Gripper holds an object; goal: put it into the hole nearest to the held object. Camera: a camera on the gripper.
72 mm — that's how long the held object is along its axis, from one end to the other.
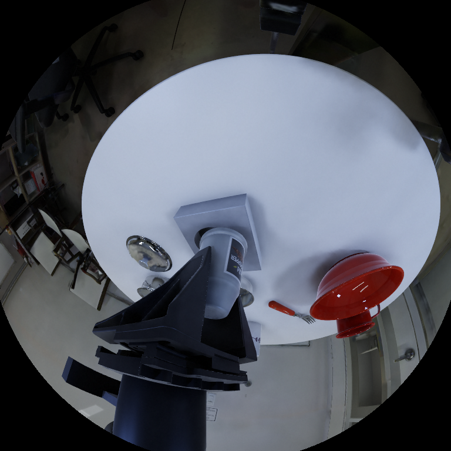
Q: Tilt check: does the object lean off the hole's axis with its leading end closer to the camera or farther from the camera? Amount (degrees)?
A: 4° farther
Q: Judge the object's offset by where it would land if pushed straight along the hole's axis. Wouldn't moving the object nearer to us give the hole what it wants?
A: No
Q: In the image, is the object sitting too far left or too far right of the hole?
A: Right
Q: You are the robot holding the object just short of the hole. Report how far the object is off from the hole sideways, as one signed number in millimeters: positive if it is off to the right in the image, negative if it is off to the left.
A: +9.3 mm
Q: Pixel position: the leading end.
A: [223, 245]
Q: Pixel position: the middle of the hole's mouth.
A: [215, 243]
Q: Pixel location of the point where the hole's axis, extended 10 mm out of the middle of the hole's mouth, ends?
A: [213, 249]
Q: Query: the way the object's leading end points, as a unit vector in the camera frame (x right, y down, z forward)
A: [0.14, -0.58, 0.80]
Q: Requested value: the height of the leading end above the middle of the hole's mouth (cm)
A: 1.47
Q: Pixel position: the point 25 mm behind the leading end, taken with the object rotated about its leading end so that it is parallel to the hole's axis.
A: [218, 265]
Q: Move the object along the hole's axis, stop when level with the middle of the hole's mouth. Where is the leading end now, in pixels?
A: [225, 235]
